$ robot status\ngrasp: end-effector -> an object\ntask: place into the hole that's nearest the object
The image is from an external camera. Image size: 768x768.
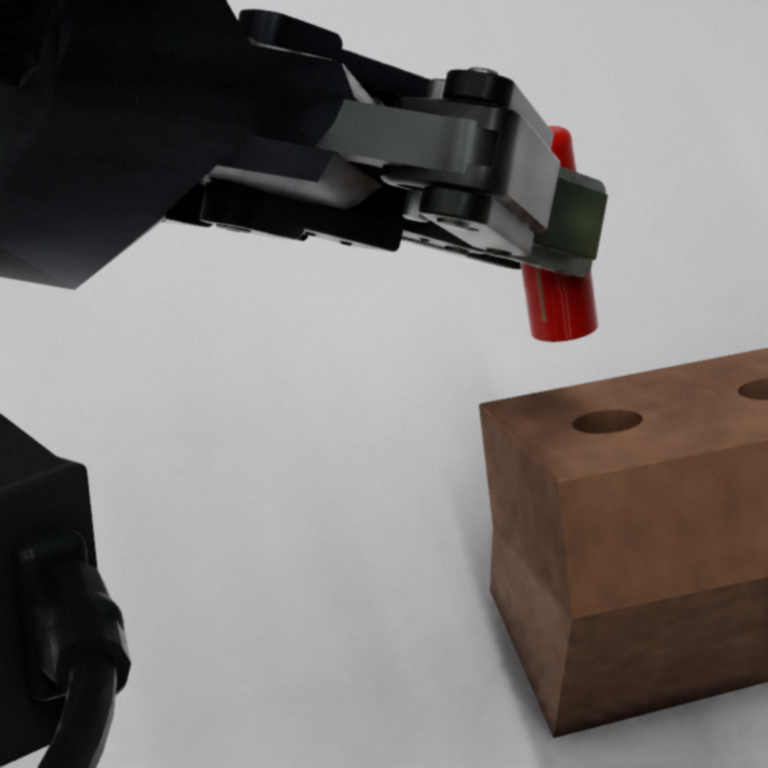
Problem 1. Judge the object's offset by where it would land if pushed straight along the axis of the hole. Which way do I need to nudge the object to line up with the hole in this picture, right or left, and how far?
Right, 7.6 mm
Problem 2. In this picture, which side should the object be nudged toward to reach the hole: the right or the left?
It should be nudged toward the right.
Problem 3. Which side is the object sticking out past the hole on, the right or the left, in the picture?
left
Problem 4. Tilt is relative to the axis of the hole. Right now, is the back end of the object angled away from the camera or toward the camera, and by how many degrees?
Toward the camera, 3 degrees
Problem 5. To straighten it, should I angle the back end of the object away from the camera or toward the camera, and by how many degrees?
Away from the camera, 3 degrees
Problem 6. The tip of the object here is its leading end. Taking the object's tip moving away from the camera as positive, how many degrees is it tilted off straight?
3°
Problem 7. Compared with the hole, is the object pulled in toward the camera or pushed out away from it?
Pulled in
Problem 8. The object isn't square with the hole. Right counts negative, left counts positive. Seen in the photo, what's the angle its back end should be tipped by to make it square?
-2°
